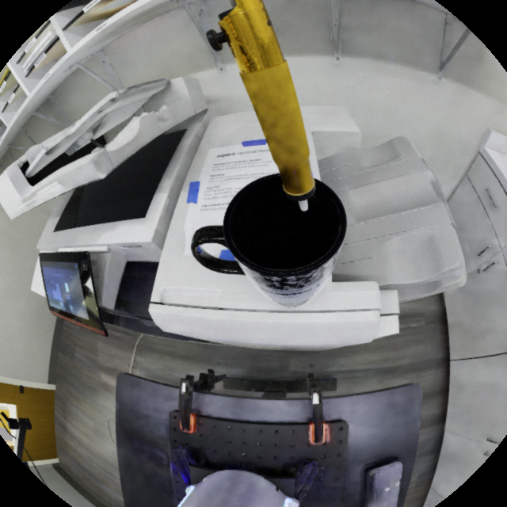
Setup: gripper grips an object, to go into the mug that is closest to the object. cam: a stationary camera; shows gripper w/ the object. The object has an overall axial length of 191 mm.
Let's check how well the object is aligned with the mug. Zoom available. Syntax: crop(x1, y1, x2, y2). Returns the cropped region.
crop(140, 90, 400, 350)
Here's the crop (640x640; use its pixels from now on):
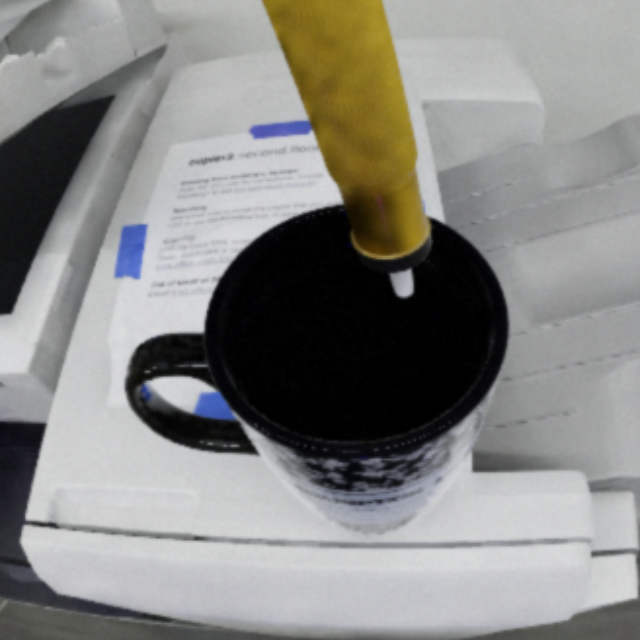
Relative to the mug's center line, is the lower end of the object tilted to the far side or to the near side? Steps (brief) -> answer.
If it were straight, the object would be seen about 38° from end-on
It's seen about 40° from end-on
Its tail end leans 40 - 38 = 2° to the far side, so its lower end points to the near side
Answer: Near side
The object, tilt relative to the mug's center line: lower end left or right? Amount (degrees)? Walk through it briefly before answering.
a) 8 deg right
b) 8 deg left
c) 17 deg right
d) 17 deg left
Lower end at (404, 290)
50 mm back along its center line: (367, 142)
If it were straight, that would be at (400, 144)
The difference has a component of 32.7 px left
At about 4.79 px/mm, that's 32.7 / 4.79 = 6.8 mm
Its tail end leans asin(6.8 / 50) = 8° that way, so its lower end points right
Answer: a
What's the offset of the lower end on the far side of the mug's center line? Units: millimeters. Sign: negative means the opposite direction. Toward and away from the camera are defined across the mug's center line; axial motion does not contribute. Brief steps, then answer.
Lower end at (404, 290), mug at (353, 307)
Gap along the axis ≈ 1.6 mm
Pushed straight in, it lands at (404, 293)
Its miss has a component of 10.8 px to the far side
Scale that way ≈ 2.86 px/mm
Offset = 10.8 / 2.86 = 3.8 mm
Answer: 3.8
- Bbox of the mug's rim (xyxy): [216, 208, 497, 442]
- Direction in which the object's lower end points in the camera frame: [0.33, 0.46, 0.82]
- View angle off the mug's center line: 36 deg
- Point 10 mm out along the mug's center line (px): (350, 285)
